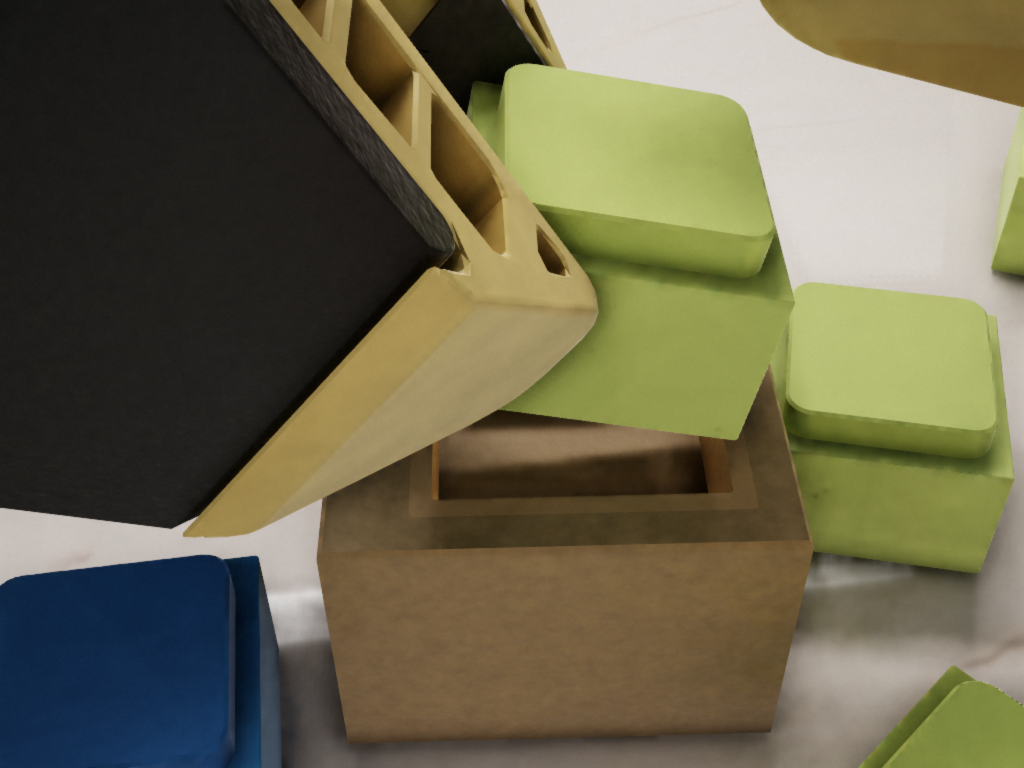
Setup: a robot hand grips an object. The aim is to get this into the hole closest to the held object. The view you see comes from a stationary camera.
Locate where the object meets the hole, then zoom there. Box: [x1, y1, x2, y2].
[250, 10, 820, 580]
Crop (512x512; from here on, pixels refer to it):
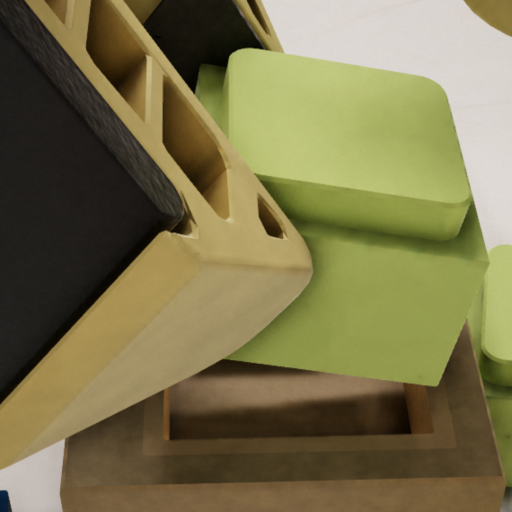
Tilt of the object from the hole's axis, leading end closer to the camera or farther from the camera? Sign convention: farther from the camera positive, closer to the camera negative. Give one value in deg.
-2
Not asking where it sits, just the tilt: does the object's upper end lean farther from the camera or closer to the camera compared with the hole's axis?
farther
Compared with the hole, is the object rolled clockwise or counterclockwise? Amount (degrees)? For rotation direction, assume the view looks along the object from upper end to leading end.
clockwise, 1°
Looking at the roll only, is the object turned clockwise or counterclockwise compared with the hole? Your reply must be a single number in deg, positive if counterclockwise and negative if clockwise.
-1
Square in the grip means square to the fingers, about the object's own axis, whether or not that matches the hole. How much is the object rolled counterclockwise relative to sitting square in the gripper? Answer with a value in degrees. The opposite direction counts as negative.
-1
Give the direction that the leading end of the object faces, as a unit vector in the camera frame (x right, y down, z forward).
[-0.18, 0.72, 0.67]
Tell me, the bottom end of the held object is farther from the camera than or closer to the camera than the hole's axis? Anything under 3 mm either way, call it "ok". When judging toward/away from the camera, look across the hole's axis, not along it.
ok
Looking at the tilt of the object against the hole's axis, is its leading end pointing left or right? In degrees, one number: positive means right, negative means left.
-11
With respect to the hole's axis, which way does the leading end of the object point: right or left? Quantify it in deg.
left, 11°
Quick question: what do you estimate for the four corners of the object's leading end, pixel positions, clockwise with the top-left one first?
(176, 187), (407, 222), (437, 388), (168, 352)
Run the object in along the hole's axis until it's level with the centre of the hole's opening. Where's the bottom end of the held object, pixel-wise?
(297, 332)
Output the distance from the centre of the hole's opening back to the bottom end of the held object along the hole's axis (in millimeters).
8.8 mm
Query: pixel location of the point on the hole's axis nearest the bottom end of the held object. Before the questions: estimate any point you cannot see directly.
(292, 290)
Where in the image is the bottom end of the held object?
(299, 281)
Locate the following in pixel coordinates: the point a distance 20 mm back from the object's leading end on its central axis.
(337, 149)
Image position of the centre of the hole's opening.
(290, 341)
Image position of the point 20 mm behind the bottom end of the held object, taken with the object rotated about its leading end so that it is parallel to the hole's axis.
(304, 148)
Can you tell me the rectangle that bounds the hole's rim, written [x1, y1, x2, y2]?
[162, 257, 434, 440]
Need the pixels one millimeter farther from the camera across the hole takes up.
5.4
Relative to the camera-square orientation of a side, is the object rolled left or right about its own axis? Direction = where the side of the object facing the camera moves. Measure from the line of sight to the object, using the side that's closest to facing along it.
right
